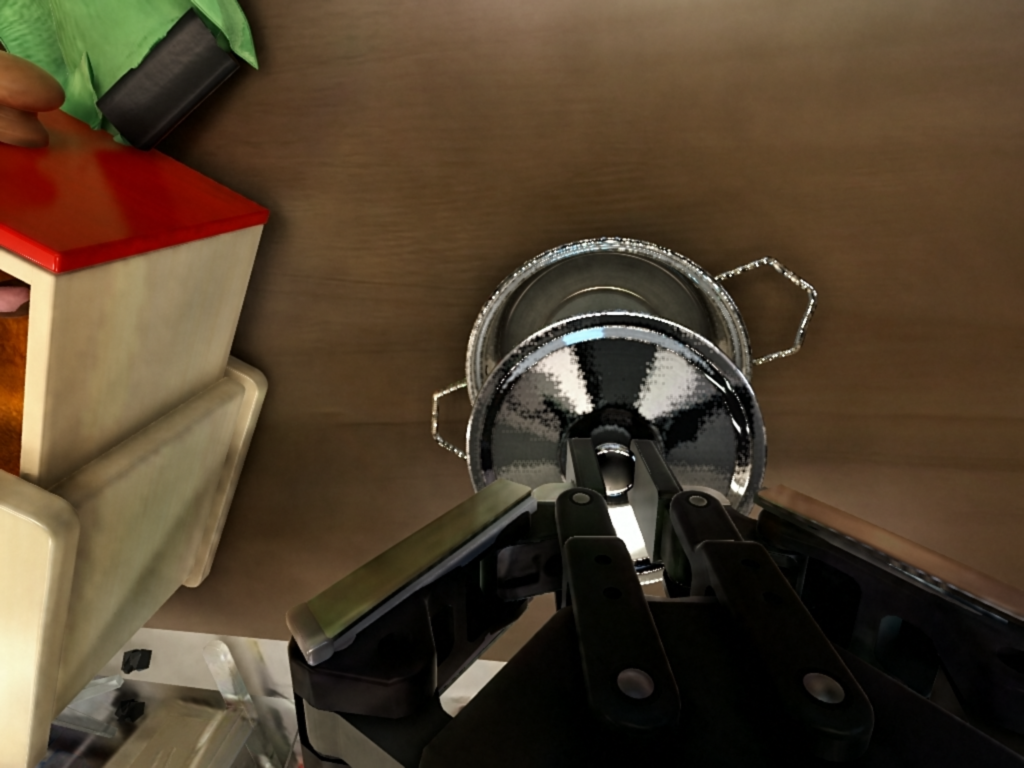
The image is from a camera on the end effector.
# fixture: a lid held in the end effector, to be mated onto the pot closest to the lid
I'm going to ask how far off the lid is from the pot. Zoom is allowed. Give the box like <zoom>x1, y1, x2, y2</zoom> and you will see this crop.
<zoom>280, 70, 890, 680</zoom>
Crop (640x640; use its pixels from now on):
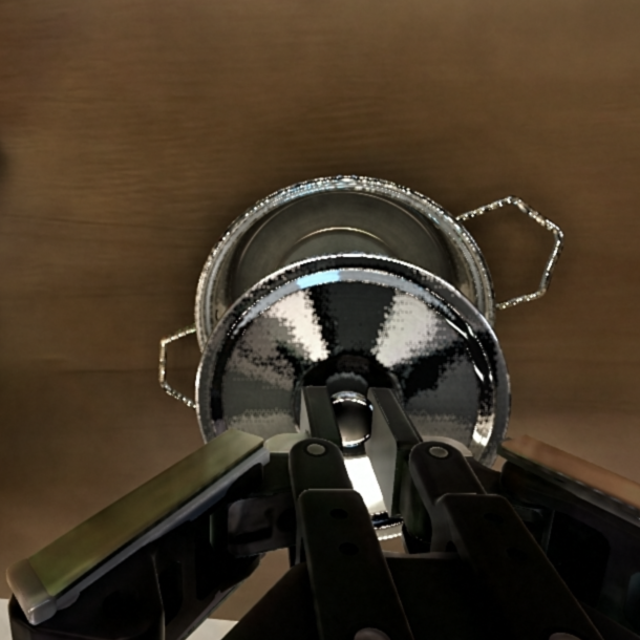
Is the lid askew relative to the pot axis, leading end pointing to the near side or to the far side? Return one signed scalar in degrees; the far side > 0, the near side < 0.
9
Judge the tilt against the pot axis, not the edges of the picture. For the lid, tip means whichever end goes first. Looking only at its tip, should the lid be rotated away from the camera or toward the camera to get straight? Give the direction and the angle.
Toward the camera, 9°
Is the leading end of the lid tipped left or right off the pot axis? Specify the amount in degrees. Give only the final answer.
1° left
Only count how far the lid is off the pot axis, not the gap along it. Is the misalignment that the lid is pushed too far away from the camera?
Yes
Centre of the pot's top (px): [338, 326]
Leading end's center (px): [346, 404]
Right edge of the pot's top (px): [496, 321]
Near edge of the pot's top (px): [333, 175]
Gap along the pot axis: 19 mm
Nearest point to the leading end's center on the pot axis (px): [339, 352]
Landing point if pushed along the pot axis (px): [345, 375]
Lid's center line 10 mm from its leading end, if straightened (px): [347, 422]
